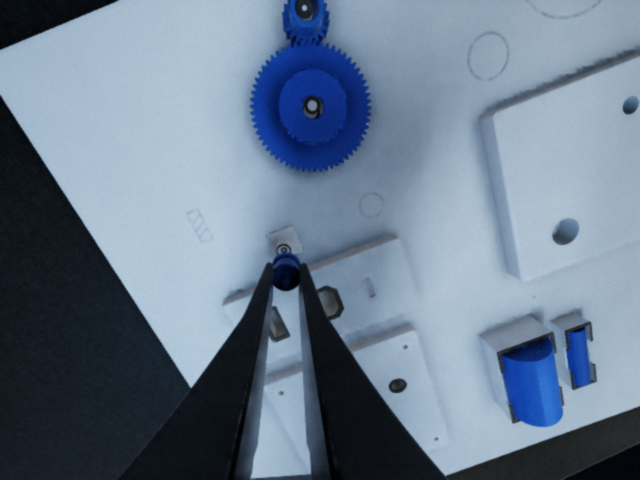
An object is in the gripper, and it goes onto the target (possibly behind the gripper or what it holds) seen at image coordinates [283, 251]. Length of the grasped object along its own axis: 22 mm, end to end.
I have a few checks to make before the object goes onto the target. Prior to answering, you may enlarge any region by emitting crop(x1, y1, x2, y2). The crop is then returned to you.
crop(230, 210, 330, 310)
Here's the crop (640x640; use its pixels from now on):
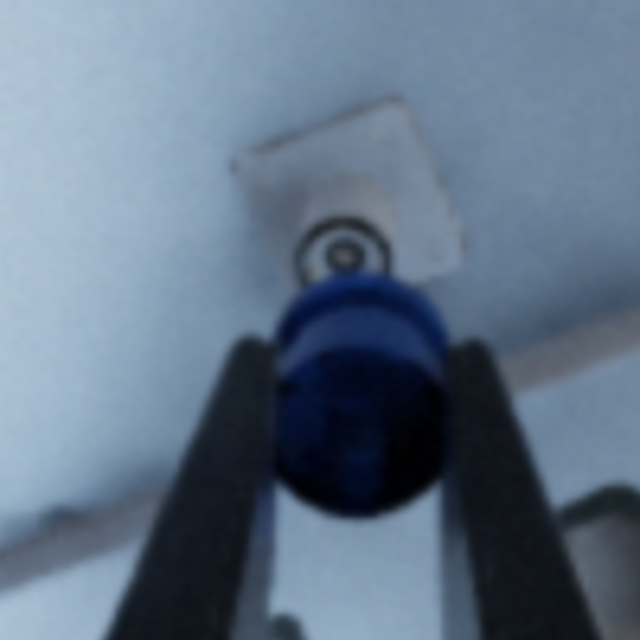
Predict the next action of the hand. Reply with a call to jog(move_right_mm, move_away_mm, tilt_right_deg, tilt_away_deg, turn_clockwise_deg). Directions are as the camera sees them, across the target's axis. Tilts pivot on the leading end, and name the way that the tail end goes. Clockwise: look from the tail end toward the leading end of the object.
jog(-2.2, -2.1, -1, 0, 0)
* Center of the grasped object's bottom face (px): (360, 357)
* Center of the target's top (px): (344, 264)
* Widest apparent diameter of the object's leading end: 187 px
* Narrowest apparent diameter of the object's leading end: 173 px
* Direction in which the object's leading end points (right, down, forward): [-0.11, -0.28, 0.95]
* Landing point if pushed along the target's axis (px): (366, 289)
